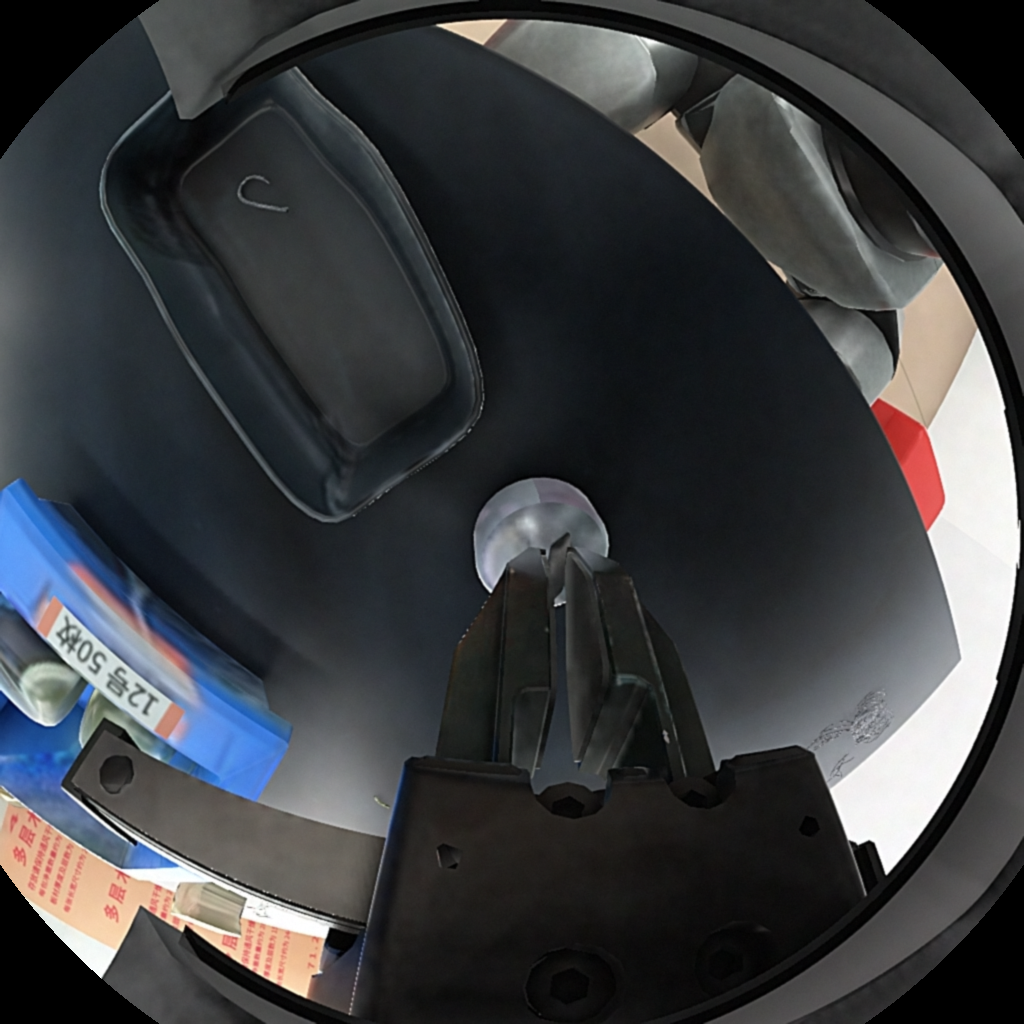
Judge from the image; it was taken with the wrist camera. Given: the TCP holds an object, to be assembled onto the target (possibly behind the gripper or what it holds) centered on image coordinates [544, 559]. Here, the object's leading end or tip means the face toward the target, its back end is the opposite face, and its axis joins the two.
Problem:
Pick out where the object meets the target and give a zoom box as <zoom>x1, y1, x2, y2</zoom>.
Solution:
<zoom>370, 360, 650, 640</zoom>
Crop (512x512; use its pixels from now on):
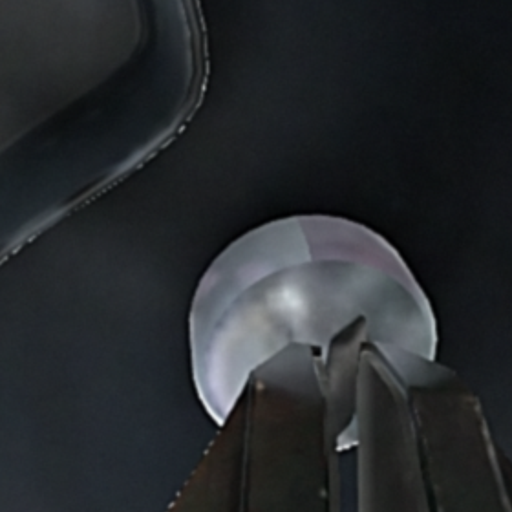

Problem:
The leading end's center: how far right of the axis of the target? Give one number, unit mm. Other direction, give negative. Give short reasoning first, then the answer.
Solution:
Leading end at (343, 376), target at (319, 364)
Gap along the axis ≈ 4.6 mm
Pushed straight on, it lands at (336, 359)
Its miss has a component of 17.8 px right
Scale that way ≈ 6.86 px/mm
Offset = 17.8 / 6.86 = 2.6 mm
=> +2.6

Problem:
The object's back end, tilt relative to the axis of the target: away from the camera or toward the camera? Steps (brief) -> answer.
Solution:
Leading end at (343, 376)
10 mm back along its center line: (349, 396)
If it were straight, that would be at (358, 419)
The difference has a component of 21.3 px toward the camera
At about 5.98 px/mm, that's 21.3 / 5.98 = 3.6 mm
Its back end leans asin(3.6 / 10) = 21° that way, so its leading end points away from the camera
=> Toward

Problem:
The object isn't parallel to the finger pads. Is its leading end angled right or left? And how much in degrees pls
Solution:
Hard to tell from this view: probably between 18 degrees left and 10 degrees right. A closer look or another angle would help.
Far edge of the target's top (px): (350, 450)
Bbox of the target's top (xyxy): [197, 253, 435, 457]
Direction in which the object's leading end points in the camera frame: [0.02, -0.13, 0.99]
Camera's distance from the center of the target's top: 11.5 cm
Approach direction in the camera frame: [-0.12, -0.45, 0.89]
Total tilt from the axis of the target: 21 degrees
